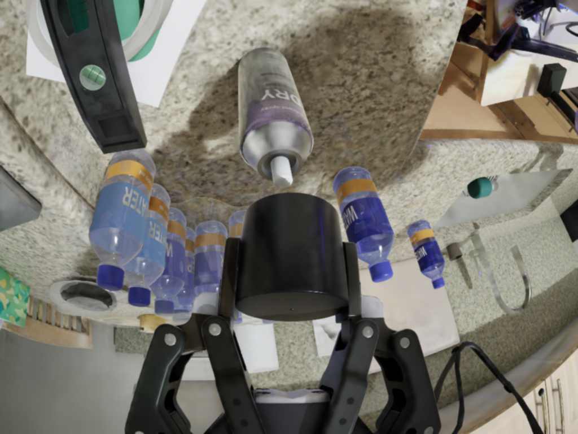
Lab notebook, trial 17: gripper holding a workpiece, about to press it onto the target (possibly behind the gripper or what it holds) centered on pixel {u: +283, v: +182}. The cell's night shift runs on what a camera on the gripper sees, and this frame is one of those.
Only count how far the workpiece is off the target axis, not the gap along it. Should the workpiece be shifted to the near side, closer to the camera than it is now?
No
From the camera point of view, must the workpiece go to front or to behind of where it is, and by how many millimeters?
To behind, 2.5 mm
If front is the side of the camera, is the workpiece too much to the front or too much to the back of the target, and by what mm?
Too much to the front, 2.5 mm.
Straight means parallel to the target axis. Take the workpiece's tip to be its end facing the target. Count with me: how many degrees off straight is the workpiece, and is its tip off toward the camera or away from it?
5 degrees, away from the camera.
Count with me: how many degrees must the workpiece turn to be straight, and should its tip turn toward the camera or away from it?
5 degrees, toward the camera.
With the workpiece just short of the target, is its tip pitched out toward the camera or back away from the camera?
Back away from the camera
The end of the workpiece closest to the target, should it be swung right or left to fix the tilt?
It should be swung left.
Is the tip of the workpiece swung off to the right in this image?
Yes.
